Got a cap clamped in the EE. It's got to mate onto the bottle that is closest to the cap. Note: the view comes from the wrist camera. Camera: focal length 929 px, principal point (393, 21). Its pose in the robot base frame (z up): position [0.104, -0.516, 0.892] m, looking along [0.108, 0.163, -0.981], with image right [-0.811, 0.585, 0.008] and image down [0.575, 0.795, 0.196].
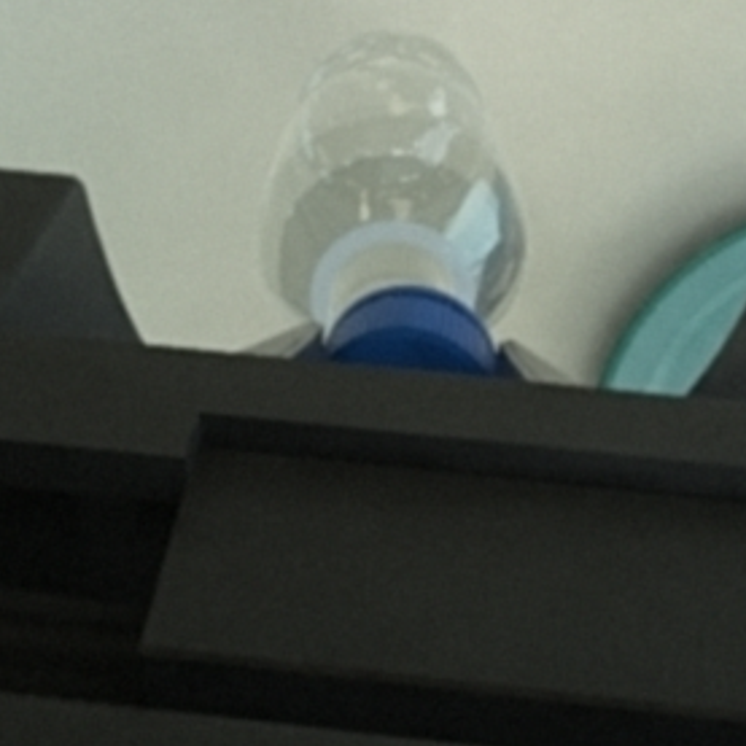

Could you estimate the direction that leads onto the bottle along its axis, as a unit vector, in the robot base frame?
[0.00, 0.00, -1.00]

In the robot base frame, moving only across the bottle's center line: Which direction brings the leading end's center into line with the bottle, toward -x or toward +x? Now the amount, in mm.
2.0 mm +x

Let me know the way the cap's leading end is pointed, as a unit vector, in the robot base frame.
[-0.06, 0.08, -0.99]

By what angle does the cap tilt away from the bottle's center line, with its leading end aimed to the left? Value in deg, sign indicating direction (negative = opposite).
-6

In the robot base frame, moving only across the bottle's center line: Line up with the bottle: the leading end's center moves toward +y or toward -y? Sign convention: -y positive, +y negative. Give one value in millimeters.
+2.2

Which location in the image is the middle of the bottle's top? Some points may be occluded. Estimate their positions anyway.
(393, 332)

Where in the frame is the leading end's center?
(410, 367)

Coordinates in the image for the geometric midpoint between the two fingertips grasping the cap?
(402, 351)

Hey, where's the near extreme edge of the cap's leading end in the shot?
(408, 283)

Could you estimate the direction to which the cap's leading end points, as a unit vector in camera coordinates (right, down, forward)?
[0.09, -0.17, 0.98]

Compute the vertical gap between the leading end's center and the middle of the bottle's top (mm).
10.2

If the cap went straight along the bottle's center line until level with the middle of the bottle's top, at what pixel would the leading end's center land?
(409, 335)
